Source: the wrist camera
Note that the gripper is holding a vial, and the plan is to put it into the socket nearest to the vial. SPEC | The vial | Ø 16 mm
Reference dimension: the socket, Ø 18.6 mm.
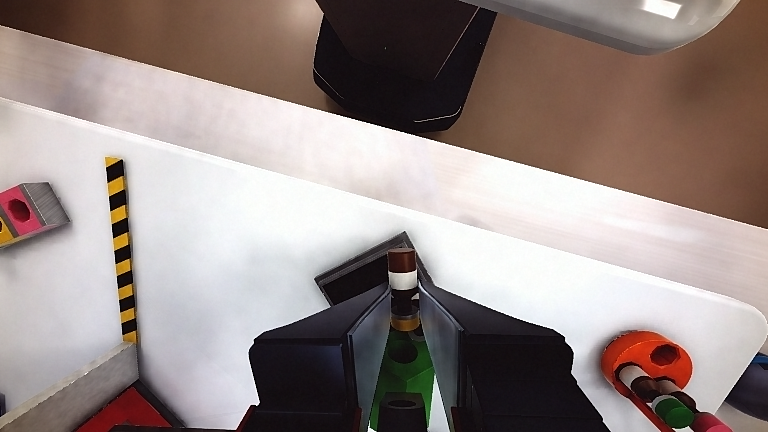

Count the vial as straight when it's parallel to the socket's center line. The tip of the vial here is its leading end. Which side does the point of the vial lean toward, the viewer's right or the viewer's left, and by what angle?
The viewer's right, 7.7°
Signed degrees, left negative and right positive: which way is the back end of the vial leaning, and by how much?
-7.7°
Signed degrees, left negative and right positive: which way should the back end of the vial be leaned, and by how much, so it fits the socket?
+7.7°
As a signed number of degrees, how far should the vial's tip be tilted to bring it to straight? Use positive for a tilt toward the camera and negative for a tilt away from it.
-8.9°
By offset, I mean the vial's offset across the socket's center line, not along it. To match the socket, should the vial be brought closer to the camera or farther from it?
Farther
